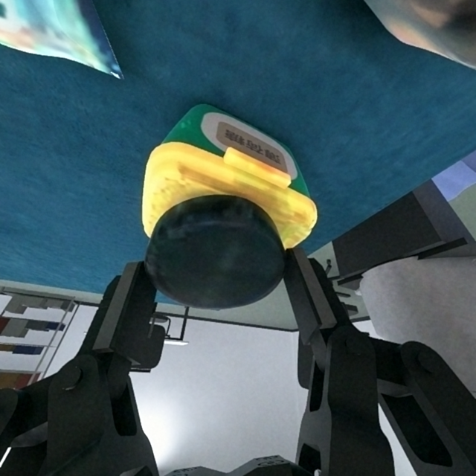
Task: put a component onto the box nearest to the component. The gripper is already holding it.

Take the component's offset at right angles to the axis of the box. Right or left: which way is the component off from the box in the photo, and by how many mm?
Left, 1.1 mm
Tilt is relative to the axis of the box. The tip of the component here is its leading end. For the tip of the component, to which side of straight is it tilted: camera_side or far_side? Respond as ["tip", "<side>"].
["tip", "far_side"]
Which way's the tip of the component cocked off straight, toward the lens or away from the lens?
Away
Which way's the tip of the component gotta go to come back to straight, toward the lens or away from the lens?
Toward
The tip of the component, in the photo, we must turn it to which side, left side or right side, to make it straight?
right
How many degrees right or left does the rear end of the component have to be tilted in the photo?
7° left.
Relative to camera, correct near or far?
Far
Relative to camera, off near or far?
Near
